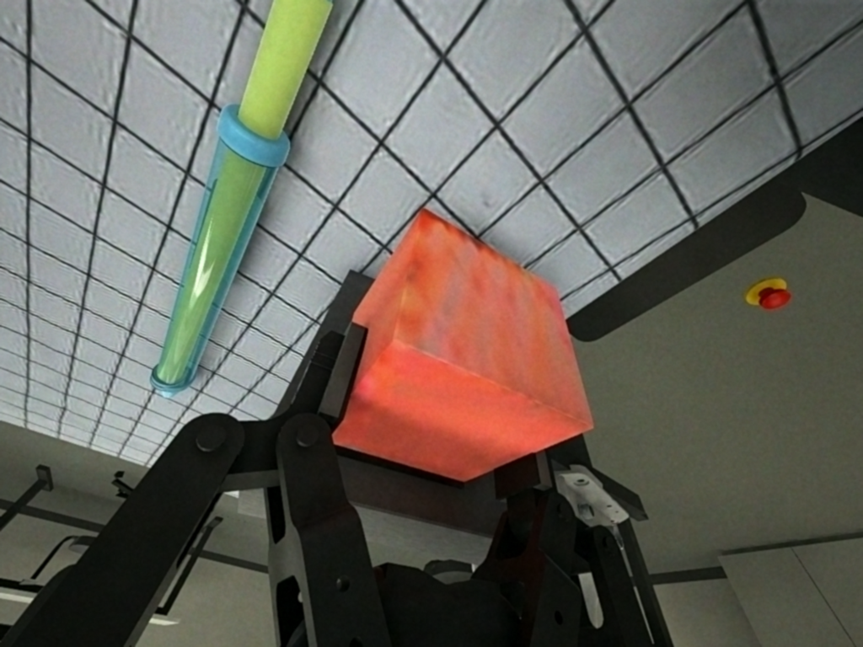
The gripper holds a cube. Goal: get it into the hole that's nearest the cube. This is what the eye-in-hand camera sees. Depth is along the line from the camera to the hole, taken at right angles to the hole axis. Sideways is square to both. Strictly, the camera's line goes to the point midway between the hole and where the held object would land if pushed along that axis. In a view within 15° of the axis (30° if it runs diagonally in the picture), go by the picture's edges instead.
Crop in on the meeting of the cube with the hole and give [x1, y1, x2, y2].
[160, 200, 540, 580]
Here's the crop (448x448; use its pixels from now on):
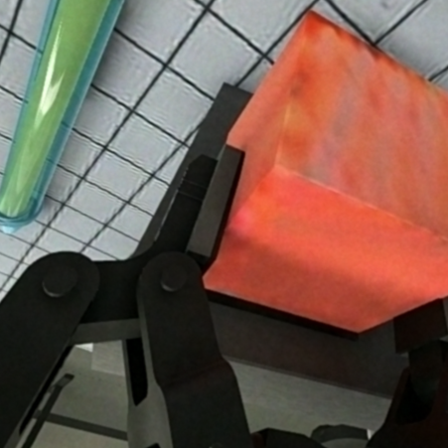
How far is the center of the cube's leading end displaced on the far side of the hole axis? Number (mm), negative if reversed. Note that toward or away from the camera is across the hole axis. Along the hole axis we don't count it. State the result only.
-3.1
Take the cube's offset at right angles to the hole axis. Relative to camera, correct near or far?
Far
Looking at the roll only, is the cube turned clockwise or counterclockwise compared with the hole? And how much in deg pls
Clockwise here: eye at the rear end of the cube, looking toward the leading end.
counterclockwise, 2 degrees
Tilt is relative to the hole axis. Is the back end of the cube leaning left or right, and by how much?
Right, 8°
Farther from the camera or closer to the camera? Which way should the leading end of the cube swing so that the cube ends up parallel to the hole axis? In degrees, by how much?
closer, 1 degree
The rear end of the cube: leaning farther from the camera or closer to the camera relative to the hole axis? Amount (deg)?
closer, 1 degree
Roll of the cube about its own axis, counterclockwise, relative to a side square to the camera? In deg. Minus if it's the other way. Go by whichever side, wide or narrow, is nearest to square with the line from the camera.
31
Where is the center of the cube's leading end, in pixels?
[288, 225]
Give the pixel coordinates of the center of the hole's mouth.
[285, 235]
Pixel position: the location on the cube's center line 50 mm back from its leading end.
[357, 159]
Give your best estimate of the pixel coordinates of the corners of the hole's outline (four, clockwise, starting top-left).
[225, 150], [361, 199], [361, 343], [168, 290]
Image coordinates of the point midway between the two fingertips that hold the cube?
[327, 206]
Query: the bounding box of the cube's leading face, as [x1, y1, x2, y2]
[176, 133, 360, 335]
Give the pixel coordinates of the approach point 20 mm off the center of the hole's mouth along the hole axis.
[302, 210]
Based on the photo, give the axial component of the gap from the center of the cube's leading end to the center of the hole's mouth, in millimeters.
10.8 mm
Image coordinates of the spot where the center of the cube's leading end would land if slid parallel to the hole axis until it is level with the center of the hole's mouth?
[280, 238]
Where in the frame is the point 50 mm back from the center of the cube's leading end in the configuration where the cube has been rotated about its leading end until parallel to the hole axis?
[341, 145]
